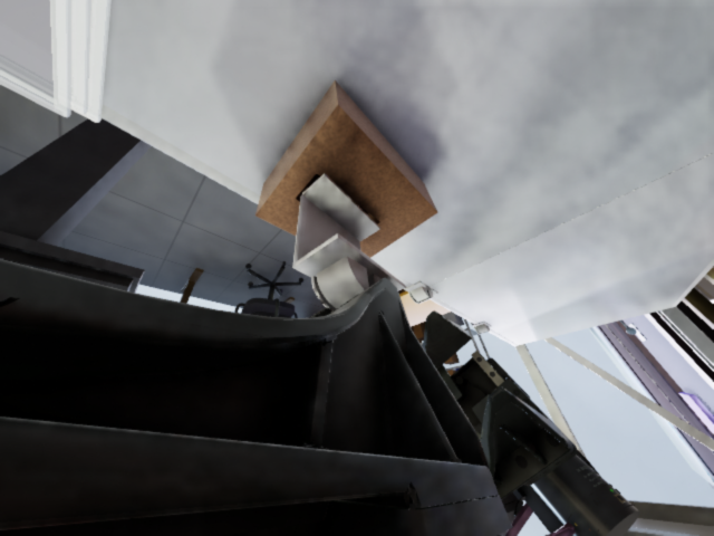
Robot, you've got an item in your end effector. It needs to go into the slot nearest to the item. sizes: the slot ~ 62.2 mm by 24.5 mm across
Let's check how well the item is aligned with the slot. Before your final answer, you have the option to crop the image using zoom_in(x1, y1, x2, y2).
zoom_in(220, 120, 450, 350)
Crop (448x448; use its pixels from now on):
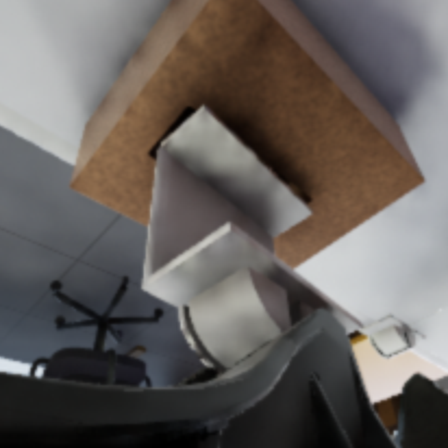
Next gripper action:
Twist the item 6° counterclockwise, as seen from its rear end. Shift the item 2 mm left and 2 mm farther from the camera. Then slide it straight in.
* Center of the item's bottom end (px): [242, 180]
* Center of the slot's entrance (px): [236, 178]
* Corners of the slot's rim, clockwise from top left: [188, 104], [313, 199], [271, 231], [146, 154]
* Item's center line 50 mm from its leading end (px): [250, 288]
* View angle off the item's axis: 39°
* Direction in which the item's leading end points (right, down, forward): [-0.09, -0.80, 0.59]
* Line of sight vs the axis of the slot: 40°
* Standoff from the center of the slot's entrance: 4 mm
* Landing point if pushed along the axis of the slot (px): [241, 173]
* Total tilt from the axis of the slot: 1°
